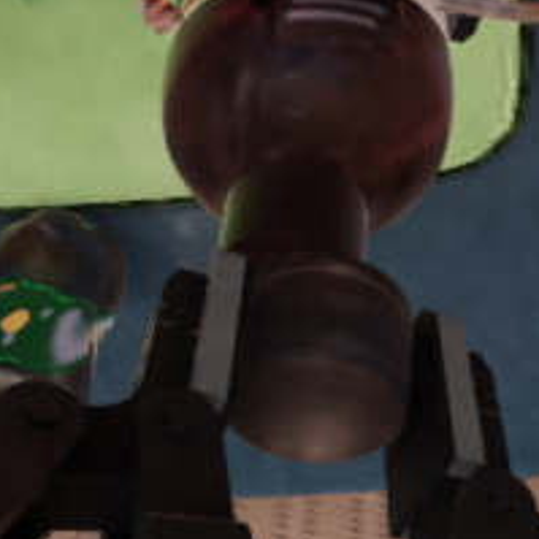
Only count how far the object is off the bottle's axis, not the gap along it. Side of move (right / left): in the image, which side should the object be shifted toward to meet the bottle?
Left
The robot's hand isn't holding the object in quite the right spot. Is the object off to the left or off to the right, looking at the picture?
It's off to the right.
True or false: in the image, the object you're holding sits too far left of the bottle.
False
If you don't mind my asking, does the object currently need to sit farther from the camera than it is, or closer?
closer
